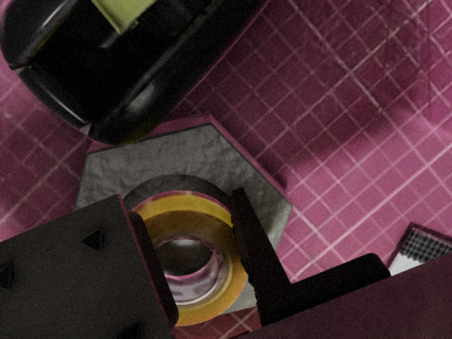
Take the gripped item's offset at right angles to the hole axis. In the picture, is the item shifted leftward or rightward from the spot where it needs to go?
It's shifted rightward.
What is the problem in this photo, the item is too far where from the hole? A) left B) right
B
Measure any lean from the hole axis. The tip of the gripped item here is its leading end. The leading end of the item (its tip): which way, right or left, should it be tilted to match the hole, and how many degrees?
Right, 2.2°
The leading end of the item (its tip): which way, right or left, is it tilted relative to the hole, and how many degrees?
Left, 2.2°
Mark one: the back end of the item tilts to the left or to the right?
right
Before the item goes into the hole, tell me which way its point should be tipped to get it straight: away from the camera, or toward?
Away
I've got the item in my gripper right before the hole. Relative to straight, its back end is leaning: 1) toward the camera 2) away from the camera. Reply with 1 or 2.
2
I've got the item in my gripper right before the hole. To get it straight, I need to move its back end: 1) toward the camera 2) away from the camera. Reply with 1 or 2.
1
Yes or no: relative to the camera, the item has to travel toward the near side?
Yes
